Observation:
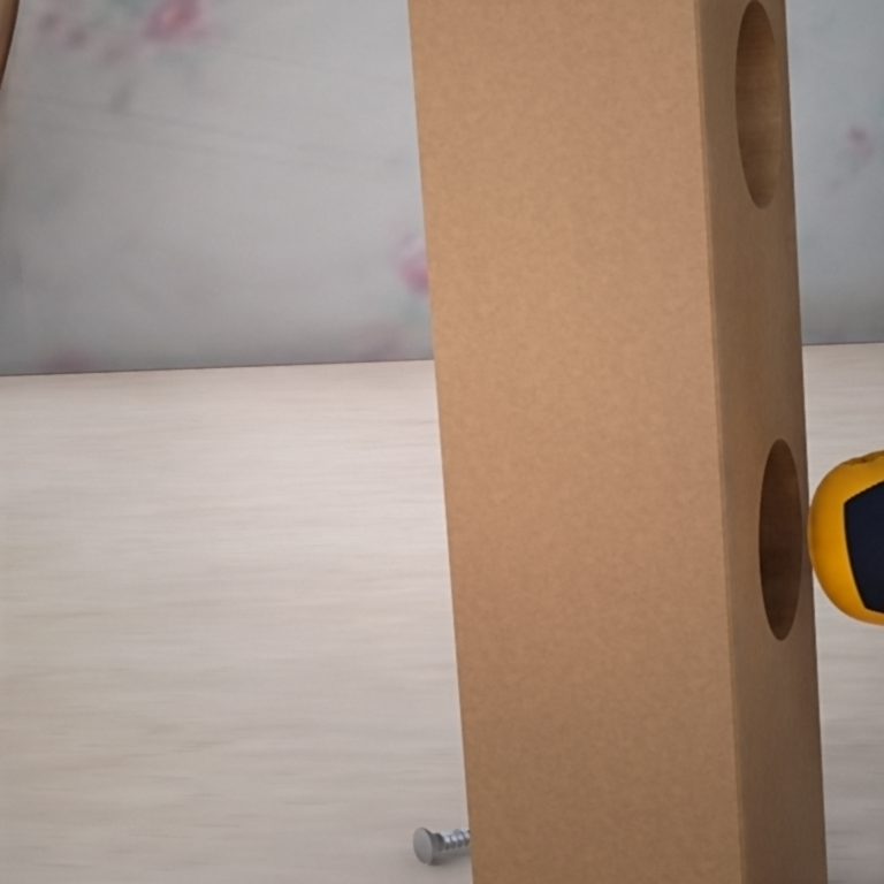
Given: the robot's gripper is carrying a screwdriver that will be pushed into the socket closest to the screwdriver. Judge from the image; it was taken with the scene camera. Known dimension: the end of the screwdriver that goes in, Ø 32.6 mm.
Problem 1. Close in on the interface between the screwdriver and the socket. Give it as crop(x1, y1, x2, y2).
crop(514, 410, 884, 780)
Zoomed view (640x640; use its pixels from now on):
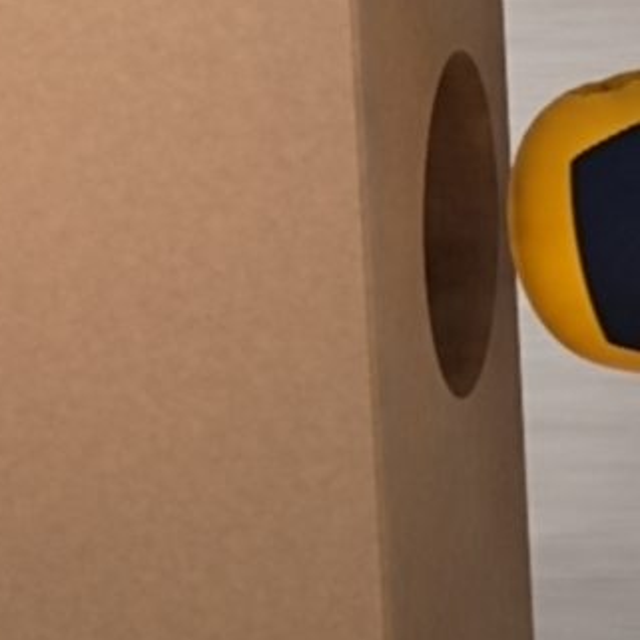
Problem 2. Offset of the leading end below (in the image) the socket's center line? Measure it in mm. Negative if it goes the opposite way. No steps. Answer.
1
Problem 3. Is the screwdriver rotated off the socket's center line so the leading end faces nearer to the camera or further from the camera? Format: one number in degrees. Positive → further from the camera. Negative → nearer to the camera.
9
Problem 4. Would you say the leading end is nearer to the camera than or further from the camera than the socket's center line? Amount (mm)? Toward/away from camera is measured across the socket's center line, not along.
Nearer, 2 mm
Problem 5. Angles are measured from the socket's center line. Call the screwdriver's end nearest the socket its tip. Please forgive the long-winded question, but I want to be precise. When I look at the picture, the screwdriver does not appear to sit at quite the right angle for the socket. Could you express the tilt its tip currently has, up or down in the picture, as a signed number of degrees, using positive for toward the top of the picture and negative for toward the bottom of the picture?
-7°
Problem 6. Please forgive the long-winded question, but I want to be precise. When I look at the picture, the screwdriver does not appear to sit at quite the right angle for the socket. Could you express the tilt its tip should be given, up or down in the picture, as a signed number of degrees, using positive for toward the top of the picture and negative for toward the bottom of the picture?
+7°
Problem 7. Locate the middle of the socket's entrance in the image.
[462, 224]
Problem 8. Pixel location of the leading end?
[525, 237]
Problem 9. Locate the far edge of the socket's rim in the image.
[499, 224]
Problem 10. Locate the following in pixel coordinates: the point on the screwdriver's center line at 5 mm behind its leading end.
[574, 230]
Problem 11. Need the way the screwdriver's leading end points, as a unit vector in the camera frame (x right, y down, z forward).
[-0.87, 0.14, 0.48]
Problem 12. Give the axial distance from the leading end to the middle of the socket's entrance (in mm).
7 mm
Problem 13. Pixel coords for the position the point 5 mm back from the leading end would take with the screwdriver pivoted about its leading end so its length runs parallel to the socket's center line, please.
[577, 237]
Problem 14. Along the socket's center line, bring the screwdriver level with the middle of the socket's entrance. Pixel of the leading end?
[456, 236]
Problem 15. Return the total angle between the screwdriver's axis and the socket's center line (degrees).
11 degrees
